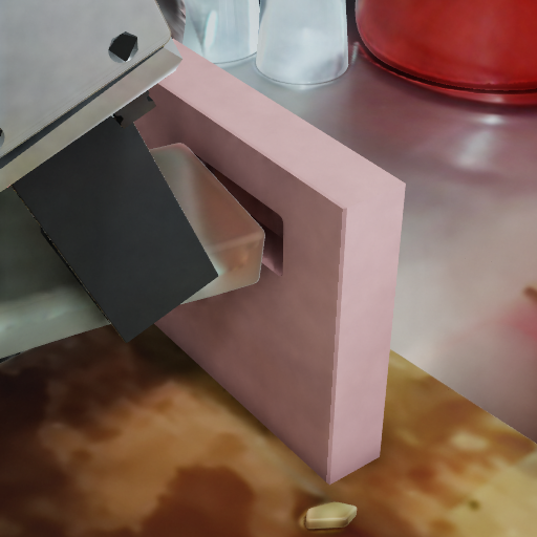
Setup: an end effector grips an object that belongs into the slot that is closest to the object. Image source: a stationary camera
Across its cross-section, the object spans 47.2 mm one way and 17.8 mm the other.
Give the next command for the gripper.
Swing the object's tail end 6 deg down in the image and 2 deg closer to the camera, pivoting on its leading end. Turn it 7 deg counterclockwise, as seen from its tail end. Then slide it straight in.

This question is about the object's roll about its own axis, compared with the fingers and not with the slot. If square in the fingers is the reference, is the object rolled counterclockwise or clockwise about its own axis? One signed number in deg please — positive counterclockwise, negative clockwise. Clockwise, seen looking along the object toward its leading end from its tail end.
-3

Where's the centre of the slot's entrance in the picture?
(230, 209)

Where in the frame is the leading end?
(223, 209)

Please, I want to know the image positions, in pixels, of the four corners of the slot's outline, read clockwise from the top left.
(180, 143), (284, 218), (282, 278), (182, 201)

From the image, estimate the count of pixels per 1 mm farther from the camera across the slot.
1.7

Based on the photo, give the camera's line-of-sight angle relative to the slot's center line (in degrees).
61 deg

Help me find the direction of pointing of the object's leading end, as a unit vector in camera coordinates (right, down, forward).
[0.85, -0.25, 0.47]

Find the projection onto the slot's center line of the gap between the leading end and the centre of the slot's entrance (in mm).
2 mm

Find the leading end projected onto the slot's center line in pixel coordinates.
(223, 211)

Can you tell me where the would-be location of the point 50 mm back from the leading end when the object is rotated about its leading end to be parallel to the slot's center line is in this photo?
(65, 271)

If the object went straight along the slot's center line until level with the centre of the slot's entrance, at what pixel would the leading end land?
(229, 207)
